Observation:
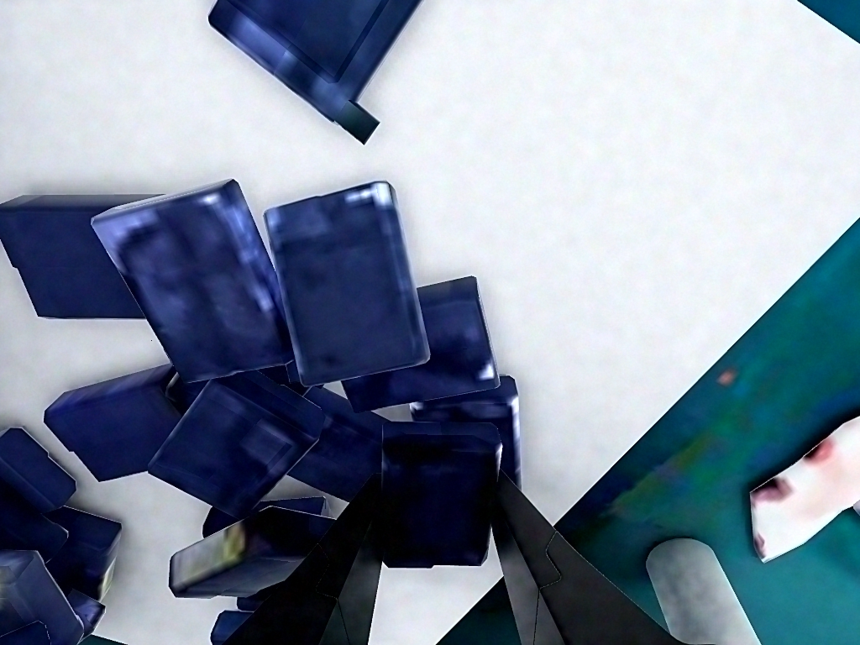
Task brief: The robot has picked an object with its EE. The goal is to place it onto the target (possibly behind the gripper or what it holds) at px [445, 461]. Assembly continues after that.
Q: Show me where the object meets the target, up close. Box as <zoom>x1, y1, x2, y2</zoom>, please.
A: <zoom>330, 370, 530, 570</zoom>
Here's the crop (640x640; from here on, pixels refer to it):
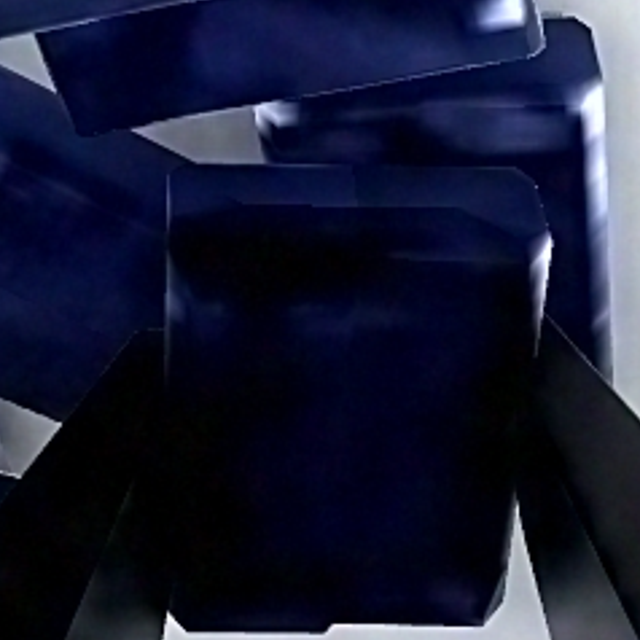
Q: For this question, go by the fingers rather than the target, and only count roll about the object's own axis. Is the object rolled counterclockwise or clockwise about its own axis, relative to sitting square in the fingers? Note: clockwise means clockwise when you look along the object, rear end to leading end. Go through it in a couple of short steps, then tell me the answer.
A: Across its leading end, its midline runs from (165, 352) to (502, 353)
Square in the fingers, that would run from (166, 366) to (503, 339)
So it's rolled about 6° clockwise
=> clockwise
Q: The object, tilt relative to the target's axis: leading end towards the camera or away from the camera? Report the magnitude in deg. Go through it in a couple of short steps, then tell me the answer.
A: Leading end at (335, 352)
10 mm back along its center line: (341, 428)
If it were straight, that would be at (331, 435)
The difference has a component of 6.5 px towards the camera
At about 7.39 px/mm, that's 6.5 / 7.39 = 0.9 mm
Its rear end leans asin(0.9 / 10) = 5° that way, so its leading end points away from the camera
=> away, 5 degrees
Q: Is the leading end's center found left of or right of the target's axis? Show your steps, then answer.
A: Leading end at (335, 352), target at (370, 292)
Gap along the axis ≈ 6.3 mm
Pushed straight on, it lands at (337, 305)
Its miss has a component of 32.2 px left
Scale that way ≈ 9.81 px/mm
Offset = 32.2 / 9.81 = 3.3 mm
=> left
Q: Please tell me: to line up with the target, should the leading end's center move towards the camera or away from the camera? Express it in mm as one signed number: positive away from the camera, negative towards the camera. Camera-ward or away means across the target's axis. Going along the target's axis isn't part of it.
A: -1.9
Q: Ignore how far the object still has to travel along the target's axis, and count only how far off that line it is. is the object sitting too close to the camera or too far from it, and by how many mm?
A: too far from the camera, 1.9 mm
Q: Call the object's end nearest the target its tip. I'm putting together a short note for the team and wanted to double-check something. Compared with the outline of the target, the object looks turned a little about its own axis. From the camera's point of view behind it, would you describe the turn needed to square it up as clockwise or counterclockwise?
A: Counterclockwise
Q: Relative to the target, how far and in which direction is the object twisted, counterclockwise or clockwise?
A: It's twisted 9° clockwise.
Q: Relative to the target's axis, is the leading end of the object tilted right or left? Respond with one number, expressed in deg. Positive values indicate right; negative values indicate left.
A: -5
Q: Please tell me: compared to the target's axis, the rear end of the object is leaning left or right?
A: right
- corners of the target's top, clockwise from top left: (266, 120), (425, 110), (460, 443), (322, 449)
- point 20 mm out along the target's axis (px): (366, 455)
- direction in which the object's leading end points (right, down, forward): [-0.05, -0.41, 0.91]
